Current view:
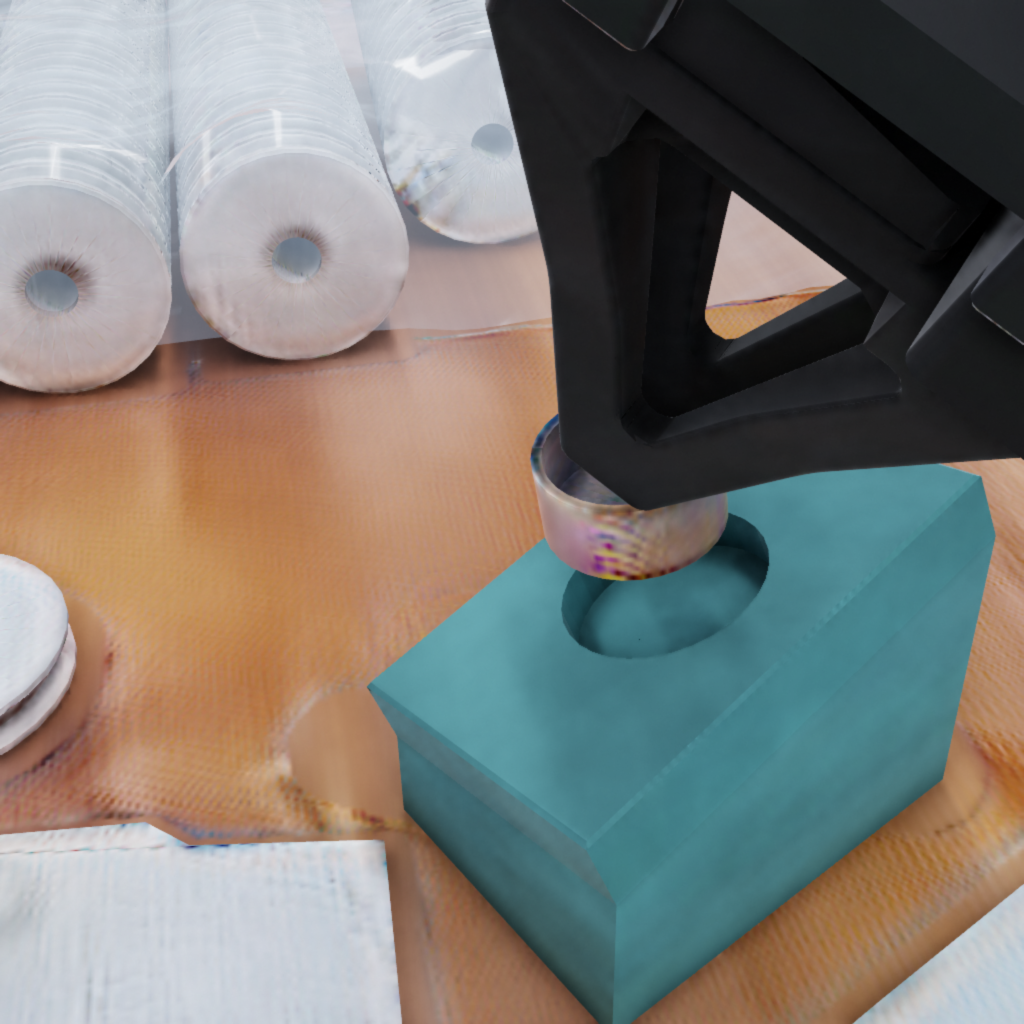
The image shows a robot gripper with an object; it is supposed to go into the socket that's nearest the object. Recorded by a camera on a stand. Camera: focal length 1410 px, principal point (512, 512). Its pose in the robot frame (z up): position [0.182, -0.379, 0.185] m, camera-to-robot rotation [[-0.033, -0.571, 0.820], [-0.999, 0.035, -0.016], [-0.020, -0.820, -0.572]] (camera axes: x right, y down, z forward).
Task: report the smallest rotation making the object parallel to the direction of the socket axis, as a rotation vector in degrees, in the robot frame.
[-12, 6, -2]
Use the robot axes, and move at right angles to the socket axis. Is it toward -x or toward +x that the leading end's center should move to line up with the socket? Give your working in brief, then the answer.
Move to the right ≈ 0.0 mm, along [0.13, -0.93, 0.35]
Move away from the viewer ≈ -1.6 mm, along [0.99, 0.12, -0.05]
x: 0.0 × 0.13 + -1.6 × 0.99 = -1.6 mm
Answer: -x
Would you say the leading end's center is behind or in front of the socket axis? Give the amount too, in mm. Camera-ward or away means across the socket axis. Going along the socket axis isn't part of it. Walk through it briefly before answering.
Leading end at (634, 514), socket at (662, 580)
Gap along the axis ≈ 11.6 mm
Pushed straight in, it lands at (660, 574)
Its miss has a component of 6.8 px away from the viewer
Scale that way ≈ 4.14 px/mm
Offset = 6.8 / 4.14 = 1.6 mm
Answer: Behind, 1.6 mm
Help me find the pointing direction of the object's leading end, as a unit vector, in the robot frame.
[0.11, -0.14, -0.98]
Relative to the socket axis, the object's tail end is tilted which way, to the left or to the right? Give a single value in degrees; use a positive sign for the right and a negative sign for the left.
11
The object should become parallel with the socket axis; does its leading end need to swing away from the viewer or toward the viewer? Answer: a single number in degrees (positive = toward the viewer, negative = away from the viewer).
8
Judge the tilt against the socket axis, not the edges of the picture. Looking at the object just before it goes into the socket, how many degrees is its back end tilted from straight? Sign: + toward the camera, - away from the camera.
+8°
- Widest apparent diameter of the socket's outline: 217 px
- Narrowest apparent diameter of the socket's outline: 133 px
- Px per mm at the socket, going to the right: 6.8
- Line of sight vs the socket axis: 52°
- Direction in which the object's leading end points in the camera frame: [0.16, 0.74, 0.66]
